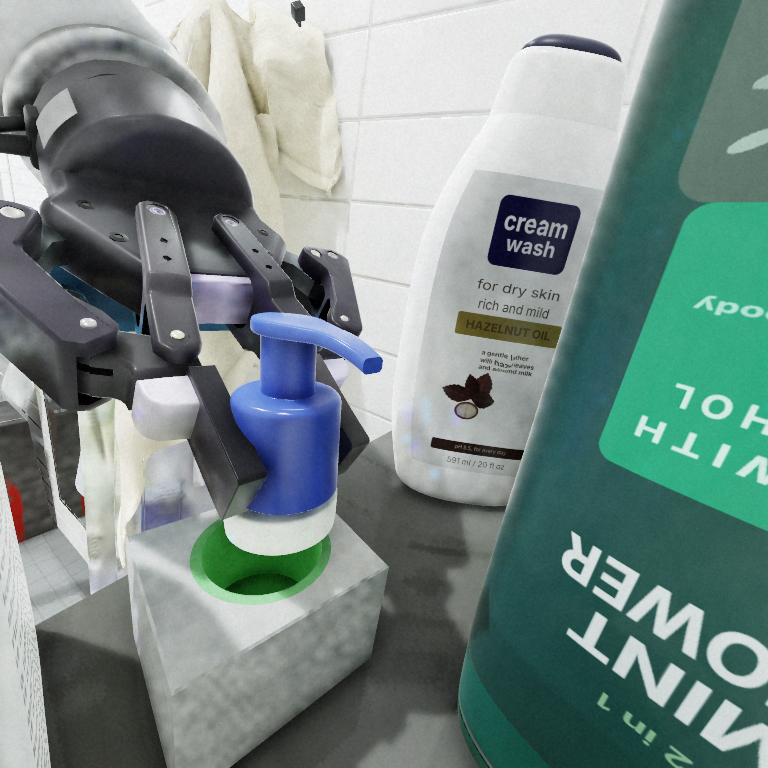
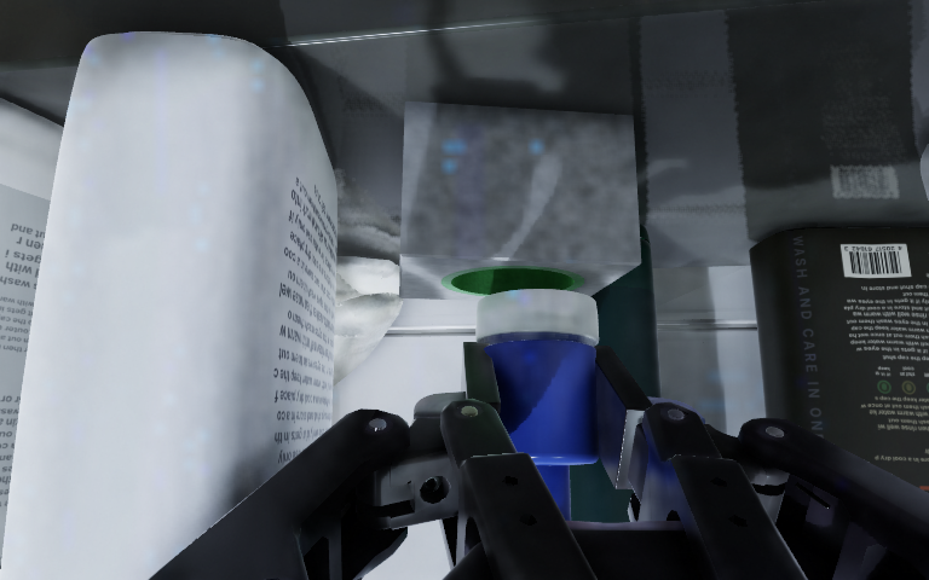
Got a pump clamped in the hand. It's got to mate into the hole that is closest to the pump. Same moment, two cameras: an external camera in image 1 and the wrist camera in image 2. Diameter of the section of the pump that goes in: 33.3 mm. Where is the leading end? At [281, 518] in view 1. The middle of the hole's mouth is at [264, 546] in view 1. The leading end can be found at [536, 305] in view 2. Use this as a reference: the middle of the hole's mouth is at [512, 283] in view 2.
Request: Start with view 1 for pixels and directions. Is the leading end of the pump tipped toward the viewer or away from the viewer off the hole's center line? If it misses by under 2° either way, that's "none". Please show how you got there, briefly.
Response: If it were straight, the pump would be seen about 50° from end-on
It's seen about 53° from end-on
Its tail end leans 53 - 50 = 3° away from the viewer, so its leading end points toward the viewer
Final answer: Toward
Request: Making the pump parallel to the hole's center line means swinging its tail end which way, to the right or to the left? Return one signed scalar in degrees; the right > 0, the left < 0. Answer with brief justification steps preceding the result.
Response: Leading end at [281, 518]
50 mm back along its center line: [285, 363]
If it were straight, that would be at [293, 367]
The difference has a component of 8.1 px to the left
At about 3.79 px/mm, that's 8.1 / 3.79 = 2.1 mm
Its tail end leans asin(2.1 / 50) = 2° that way, so its leading end points to the right
Final answer: 2
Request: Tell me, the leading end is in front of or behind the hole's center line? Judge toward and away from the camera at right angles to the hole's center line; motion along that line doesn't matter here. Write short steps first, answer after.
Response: View 1: leading end at [281, 518], hole at [264, 546]
View 2: leading end at [536, 305], hole at [512, 283]
Let g be the gap along the axis, d the offset away from view 1's camera, and s the offset to the right in view 1
s ≈ 4.5 mm
In view 1 it looks 7.9 mm out along the axis: 0.73 g + 0.69 d - 0.02 s = 7.9
In view 2 it looks 6.1 mm out along the axis: 0.97 g - 0.17 d + 0.14 s = 6.1
Solving: g = 6.5 mm, d = 4.7 mm
Final answer: Behind
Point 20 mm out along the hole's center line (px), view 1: [267, 491]
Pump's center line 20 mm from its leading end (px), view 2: [537, 377]
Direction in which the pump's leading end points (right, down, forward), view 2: [0.01, -0.96, 0.28]
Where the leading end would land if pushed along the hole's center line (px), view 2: [535, 282]
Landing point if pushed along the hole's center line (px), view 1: [280, 534]
